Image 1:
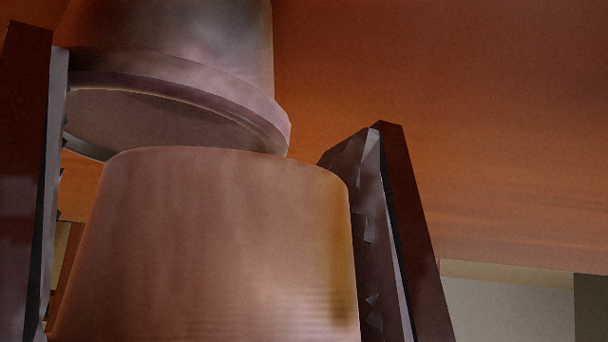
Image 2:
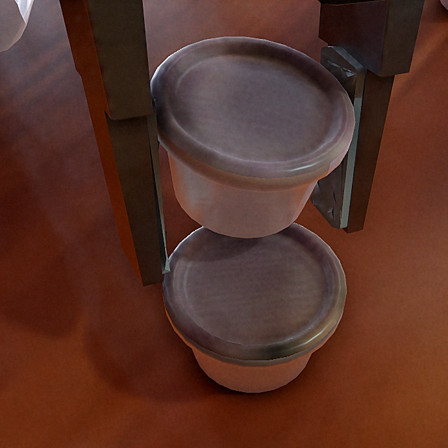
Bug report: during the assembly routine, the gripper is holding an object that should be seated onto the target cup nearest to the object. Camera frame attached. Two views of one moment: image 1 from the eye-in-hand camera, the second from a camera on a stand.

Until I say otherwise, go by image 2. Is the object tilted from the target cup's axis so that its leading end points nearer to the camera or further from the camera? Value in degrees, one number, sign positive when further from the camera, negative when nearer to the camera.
2
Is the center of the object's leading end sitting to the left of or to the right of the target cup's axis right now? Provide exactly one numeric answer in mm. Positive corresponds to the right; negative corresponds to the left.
-4.0
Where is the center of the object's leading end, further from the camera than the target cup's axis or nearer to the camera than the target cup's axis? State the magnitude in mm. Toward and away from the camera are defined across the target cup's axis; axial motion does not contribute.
further, 19.4 mm
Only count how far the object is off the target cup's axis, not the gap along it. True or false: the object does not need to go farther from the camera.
True
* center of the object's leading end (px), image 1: (229, 173)
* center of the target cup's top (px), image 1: (153, 140)
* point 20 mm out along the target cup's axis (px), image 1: (127, 271)
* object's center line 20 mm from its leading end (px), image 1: (212, 336)
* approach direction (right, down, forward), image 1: [0.11, -0.95, 0.30]
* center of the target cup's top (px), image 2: (255, 279)
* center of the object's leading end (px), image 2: (239, 189)
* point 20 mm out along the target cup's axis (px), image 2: (258, 216)
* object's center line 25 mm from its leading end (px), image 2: (254, 101)
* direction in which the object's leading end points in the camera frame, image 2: [-0.17, 0.55, 0.82]
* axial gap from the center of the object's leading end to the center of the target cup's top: 8.2 mm
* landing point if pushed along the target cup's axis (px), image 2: (239, 214)
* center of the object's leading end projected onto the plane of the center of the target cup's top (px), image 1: (237, 114)
